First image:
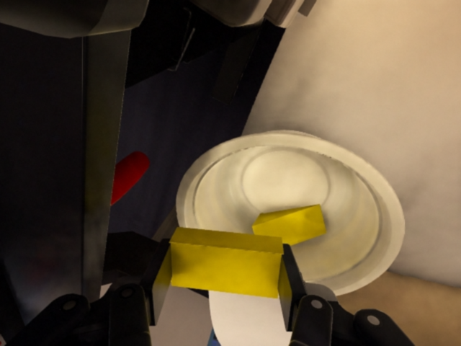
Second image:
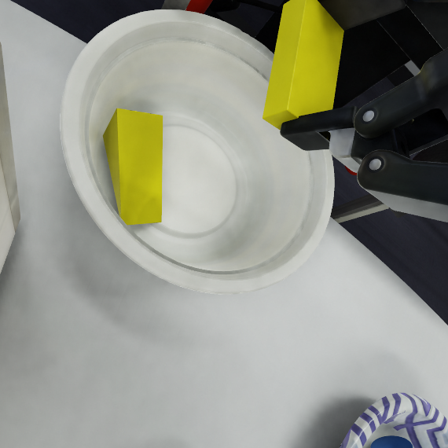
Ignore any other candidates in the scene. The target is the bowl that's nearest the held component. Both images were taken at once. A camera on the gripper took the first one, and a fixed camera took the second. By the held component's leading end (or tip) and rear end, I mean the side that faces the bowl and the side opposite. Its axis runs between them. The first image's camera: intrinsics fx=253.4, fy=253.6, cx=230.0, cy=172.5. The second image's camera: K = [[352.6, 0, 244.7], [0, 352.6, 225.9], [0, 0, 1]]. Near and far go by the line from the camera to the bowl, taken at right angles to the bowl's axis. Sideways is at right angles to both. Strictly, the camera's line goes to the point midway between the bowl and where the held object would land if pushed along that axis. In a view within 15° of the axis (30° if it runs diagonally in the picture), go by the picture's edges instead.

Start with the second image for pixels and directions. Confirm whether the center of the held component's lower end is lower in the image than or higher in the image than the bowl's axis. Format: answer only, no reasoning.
higher
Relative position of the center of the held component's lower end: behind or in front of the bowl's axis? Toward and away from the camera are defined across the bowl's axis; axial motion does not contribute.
behind
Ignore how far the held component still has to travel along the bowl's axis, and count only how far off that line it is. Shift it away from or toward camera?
Toward
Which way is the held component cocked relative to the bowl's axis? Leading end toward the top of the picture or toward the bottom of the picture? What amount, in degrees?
up, 15°
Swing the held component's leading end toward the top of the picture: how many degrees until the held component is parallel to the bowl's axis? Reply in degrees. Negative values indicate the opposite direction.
-15
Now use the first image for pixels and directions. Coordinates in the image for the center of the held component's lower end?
(227, 253)
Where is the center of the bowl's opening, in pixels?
(277, 234)
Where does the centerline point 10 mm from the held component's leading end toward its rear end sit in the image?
(225, 264)
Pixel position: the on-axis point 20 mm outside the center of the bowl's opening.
(273, 257)
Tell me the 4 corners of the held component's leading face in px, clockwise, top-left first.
(177, 226), (281, 236), (276, 278), (178, 267)
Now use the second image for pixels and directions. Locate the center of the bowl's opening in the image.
(225, 144)
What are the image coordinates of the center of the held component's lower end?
(293, 76)
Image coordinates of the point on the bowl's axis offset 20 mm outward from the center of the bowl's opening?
(245, 127)
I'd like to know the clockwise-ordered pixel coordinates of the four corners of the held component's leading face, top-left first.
(283, 4), (319, 41), (303, 146), (261, 118)
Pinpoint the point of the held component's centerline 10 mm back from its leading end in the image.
(310, 69)
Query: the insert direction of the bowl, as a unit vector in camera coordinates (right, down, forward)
[-0.51, 0.21, 0.84]
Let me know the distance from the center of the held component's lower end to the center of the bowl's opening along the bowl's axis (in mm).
35.5 mm
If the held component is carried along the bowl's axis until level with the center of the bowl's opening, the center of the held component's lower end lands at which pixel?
(254, 112)
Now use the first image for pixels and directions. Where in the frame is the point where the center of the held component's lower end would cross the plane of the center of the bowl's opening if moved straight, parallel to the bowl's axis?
(240, 212)
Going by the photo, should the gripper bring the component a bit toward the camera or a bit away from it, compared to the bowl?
A bit away from the camera, 12.2 mm.
